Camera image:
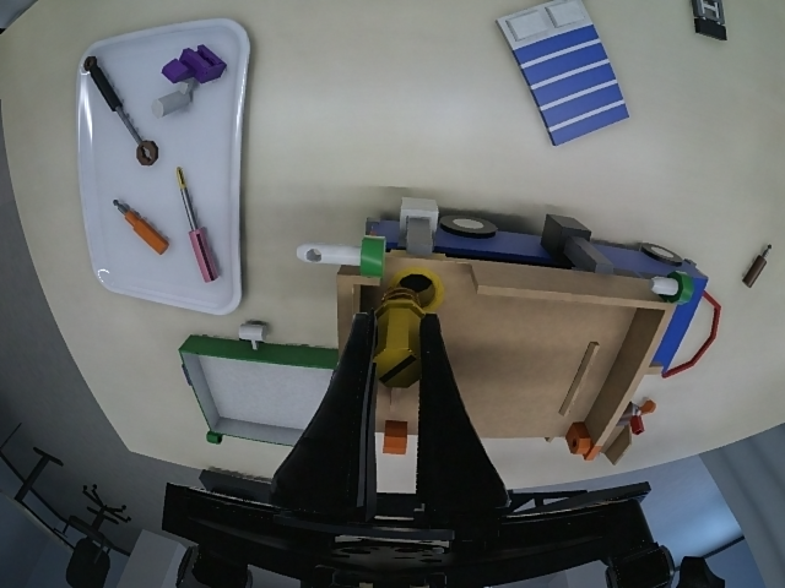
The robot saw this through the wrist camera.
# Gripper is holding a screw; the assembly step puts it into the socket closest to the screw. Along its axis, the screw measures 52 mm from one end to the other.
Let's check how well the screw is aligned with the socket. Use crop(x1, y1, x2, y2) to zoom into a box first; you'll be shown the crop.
crop(320, 260, 470, 410)
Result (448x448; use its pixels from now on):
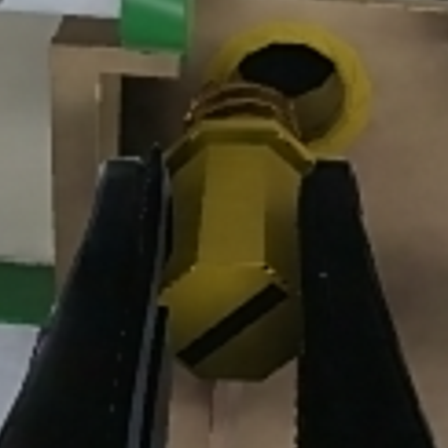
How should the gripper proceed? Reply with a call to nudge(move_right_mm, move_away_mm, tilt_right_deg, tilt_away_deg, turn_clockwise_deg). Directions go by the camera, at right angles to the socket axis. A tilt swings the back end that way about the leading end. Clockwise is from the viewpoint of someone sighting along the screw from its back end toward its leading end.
nudge(6.9, -3.5, 0, 0, 0)
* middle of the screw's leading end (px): (242, 119)
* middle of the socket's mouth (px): (285, 99)
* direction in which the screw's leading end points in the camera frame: [0.05, -0.47, 0.88]
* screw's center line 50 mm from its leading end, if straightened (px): (229, 315)
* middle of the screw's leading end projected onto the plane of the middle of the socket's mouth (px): (242, 116)
